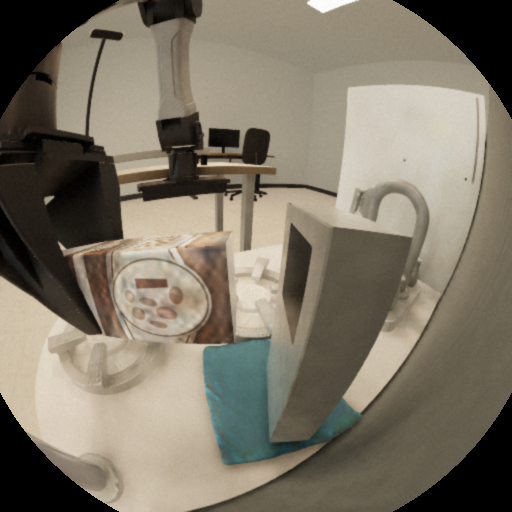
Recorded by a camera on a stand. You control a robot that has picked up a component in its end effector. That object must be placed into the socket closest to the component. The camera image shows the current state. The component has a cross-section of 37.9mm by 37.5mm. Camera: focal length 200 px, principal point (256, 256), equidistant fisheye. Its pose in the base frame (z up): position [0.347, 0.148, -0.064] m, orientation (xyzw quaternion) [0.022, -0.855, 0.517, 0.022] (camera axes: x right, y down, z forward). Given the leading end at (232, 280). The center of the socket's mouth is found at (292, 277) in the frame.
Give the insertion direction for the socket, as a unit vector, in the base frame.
[-1.00, 0.00, 0.00]
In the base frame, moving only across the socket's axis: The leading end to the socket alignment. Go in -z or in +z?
+z
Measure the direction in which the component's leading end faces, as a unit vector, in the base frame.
[-0.99, -0.09, 0.08]
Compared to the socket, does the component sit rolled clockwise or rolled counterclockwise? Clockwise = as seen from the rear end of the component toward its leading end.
counterclockwise
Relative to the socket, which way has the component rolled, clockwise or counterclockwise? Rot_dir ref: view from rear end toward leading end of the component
counterclockwise
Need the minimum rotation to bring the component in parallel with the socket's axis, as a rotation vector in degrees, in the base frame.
[0, -4, -5]
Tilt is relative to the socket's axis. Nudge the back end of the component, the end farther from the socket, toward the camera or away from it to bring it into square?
Away from it
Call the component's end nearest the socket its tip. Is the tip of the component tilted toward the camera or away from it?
away
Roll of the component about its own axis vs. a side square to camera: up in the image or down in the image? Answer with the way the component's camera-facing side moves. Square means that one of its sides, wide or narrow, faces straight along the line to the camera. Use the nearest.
down
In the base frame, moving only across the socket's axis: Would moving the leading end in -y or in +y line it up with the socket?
+y
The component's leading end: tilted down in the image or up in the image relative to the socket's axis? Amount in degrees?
up, 6°
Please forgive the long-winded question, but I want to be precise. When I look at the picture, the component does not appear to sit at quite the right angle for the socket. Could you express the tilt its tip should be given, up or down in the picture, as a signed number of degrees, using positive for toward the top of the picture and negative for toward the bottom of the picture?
-6°
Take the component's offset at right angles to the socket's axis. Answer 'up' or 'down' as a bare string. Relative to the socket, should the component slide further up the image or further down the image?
up
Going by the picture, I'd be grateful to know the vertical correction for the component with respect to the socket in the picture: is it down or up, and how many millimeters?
Up, 2.5 mm
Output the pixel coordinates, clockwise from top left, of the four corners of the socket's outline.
(290, 222), (312, 246), (292, 346), (282, 294)
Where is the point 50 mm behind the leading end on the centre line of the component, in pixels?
(128, 283)
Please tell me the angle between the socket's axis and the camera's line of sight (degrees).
78°
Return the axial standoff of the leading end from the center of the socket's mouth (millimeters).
24.2 mm
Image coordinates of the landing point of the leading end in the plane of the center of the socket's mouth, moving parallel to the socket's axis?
(290, 283)
